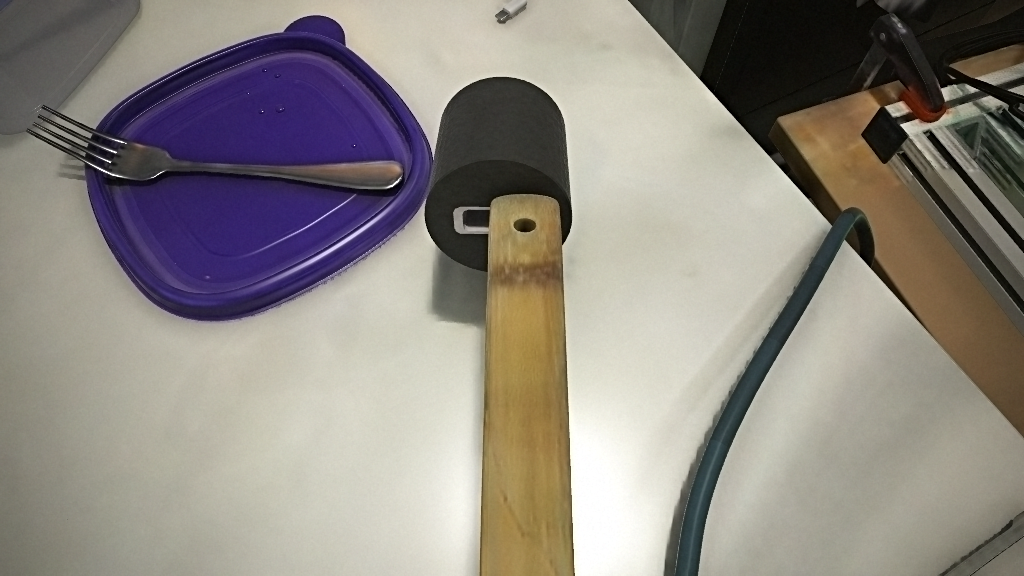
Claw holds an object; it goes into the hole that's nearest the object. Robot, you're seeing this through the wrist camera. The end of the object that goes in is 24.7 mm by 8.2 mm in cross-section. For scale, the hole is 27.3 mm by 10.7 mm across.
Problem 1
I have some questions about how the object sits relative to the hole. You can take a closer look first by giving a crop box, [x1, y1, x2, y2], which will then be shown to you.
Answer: [350, 70, 650, 370]
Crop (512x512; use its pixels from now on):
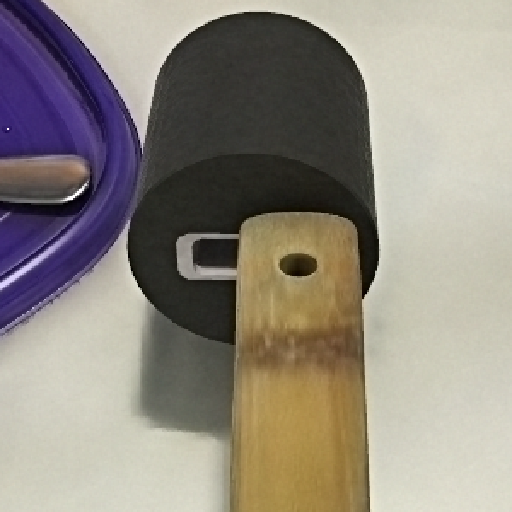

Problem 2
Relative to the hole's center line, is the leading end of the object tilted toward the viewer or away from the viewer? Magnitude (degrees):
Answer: Away, 1°

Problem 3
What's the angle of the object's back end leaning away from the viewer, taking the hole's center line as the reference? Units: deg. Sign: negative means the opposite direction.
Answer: -1

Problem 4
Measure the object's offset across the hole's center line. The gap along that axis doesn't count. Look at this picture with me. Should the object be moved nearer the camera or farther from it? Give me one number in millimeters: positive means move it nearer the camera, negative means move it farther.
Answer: -12.5 mm

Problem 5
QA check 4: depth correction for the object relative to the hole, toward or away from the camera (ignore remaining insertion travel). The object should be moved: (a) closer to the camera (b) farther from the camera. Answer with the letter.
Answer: b

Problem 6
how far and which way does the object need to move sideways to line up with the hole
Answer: 9.5 mm left

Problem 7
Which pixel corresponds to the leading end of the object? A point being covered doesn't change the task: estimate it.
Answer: [297, 223]

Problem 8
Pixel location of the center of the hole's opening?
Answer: [253, 257]

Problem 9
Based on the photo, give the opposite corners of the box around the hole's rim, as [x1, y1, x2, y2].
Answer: [191, 237, 314, 276]

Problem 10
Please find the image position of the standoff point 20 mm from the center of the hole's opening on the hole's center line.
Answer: [250, 317]

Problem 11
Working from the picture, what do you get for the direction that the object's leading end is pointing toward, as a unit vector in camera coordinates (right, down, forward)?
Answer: [0.01, -0.70, 0.71]

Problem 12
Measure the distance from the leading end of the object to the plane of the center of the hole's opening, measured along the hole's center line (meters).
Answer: 0.0033 m

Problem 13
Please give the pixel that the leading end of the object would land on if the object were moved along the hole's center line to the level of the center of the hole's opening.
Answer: [297, 213]

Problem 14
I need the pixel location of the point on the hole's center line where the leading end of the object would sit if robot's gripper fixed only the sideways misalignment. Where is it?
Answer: [252, 267]
